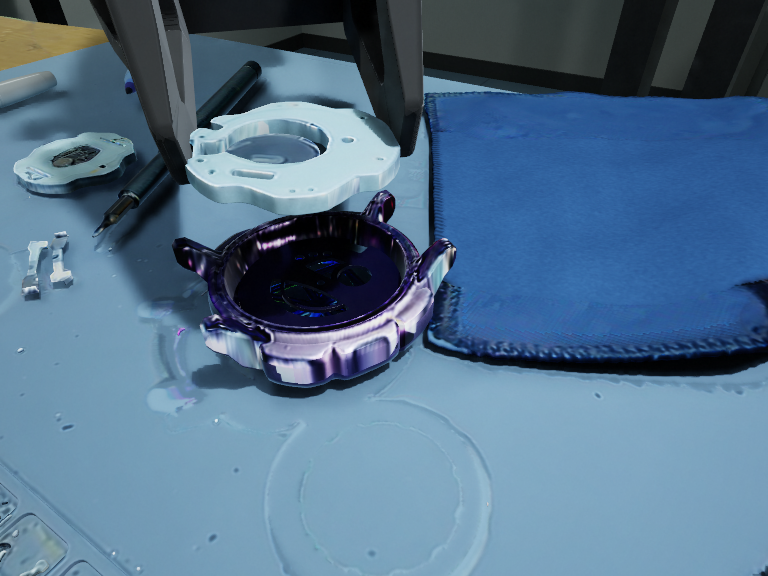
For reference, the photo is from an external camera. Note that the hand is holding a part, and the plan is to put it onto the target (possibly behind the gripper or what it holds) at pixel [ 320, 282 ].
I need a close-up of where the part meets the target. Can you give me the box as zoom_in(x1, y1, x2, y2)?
zoom_in(90, 10, 450, 370)
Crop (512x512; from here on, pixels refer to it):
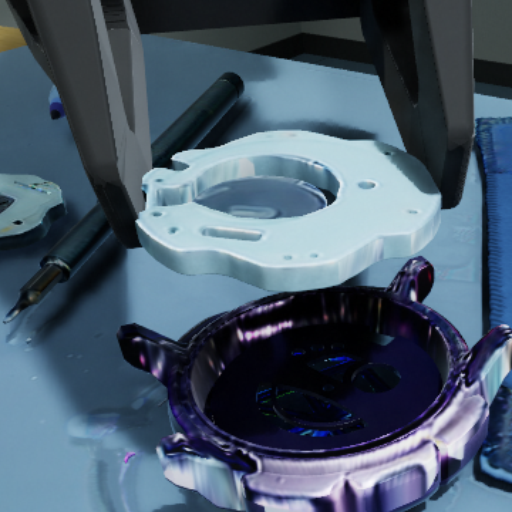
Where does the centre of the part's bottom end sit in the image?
(292, 210)
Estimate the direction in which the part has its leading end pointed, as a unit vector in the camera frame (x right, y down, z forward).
[-0.03, 0.75, 0.66]
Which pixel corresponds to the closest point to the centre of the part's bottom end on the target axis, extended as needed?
(307, 202)
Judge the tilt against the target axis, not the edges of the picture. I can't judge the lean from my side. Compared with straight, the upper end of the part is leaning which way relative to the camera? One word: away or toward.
toward
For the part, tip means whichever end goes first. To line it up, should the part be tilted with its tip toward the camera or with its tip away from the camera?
Tilt it 2° with its tip toward the camera.
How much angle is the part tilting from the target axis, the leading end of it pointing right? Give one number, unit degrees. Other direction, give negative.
-2
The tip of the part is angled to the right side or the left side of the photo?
It is angled to the left side.
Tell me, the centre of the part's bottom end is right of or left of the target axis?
Left
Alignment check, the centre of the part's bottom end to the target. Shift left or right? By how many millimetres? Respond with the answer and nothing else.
2.2 mm right
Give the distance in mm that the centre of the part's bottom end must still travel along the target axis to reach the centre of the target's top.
32.6 mm
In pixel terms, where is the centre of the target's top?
(328, 387)
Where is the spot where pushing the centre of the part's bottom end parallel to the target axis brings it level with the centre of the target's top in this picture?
(316, 397)
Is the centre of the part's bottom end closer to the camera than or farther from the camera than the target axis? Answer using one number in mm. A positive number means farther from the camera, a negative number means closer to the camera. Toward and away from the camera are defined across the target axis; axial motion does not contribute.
-2.2
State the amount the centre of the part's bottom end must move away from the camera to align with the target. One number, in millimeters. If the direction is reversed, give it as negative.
2.2
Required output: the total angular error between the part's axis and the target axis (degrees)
2
